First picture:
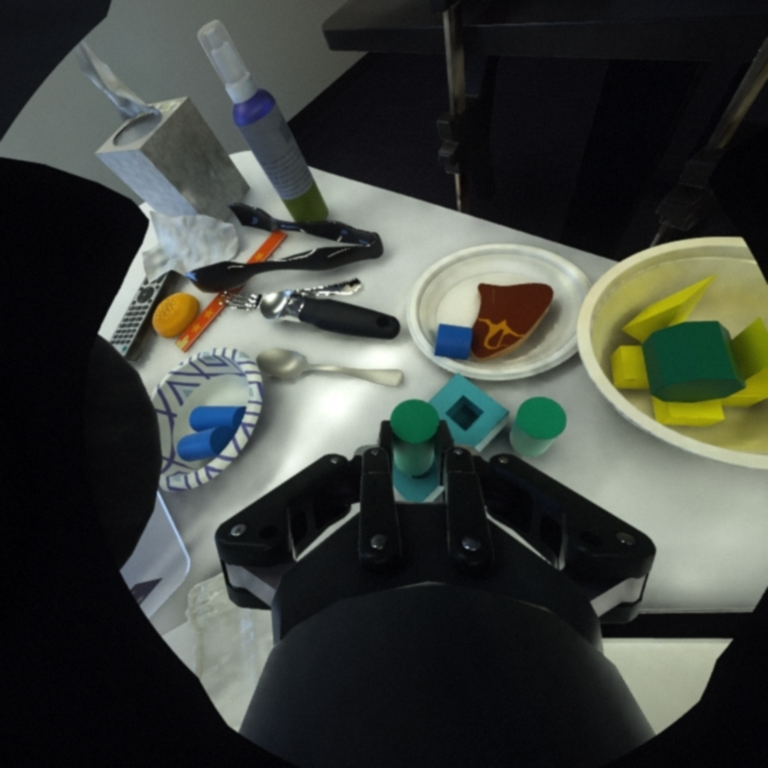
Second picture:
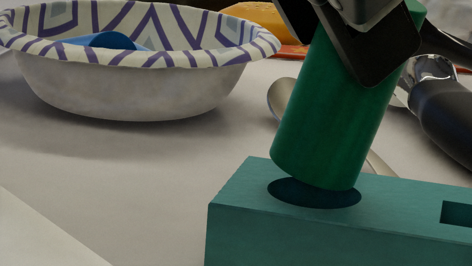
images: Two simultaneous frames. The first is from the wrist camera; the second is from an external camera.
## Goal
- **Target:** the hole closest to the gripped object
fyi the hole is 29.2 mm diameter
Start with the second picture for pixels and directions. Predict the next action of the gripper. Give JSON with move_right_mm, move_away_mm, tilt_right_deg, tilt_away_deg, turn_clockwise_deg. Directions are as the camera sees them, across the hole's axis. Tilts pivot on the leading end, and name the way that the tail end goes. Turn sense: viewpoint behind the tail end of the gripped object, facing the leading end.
{"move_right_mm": 1.5, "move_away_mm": -2.5, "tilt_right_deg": -15, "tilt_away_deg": 3, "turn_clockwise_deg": 0}
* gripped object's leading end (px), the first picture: (413, 456)
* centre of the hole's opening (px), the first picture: (419, 458)
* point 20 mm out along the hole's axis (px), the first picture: (413, 453)
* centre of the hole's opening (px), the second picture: (314, 192)
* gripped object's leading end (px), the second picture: (311, 168)
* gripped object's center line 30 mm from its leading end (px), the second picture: (346, 80)
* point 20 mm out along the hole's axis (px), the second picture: (320, 129)
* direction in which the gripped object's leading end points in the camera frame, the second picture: [-0.33, 0.88, 0.34]
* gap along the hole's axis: 0.0068 m
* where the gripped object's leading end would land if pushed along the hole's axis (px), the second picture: (309, 188)
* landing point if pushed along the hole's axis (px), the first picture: (415, 458)
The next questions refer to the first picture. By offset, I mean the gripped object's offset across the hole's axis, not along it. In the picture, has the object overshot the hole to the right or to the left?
It has overshot to the left.
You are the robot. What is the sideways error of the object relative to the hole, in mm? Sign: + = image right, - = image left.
-2.9 mm
